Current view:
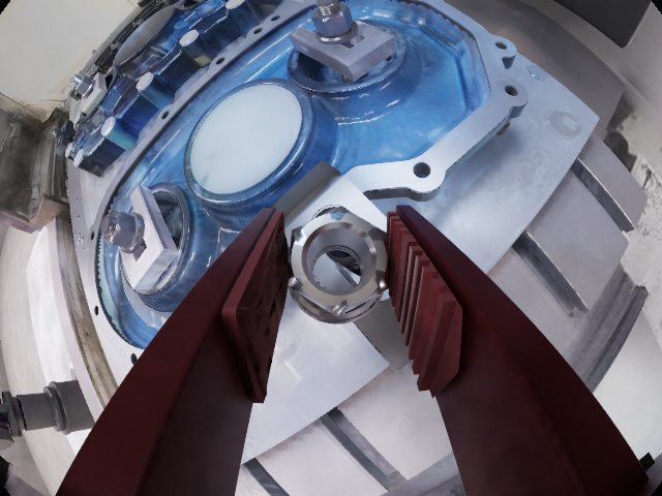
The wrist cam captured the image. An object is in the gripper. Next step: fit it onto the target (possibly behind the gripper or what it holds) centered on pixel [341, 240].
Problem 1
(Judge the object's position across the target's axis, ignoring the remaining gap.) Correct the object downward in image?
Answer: No
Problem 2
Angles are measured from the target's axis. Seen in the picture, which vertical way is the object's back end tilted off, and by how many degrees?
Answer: Up, 2°
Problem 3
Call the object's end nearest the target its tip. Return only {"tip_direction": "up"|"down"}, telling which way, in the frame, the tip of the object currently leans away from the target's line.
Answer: {"tip_direction": "down"}
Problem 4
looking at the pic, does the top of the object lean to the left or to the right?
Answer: right
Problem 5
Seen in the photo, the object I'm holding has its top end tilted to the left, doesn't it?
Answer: No
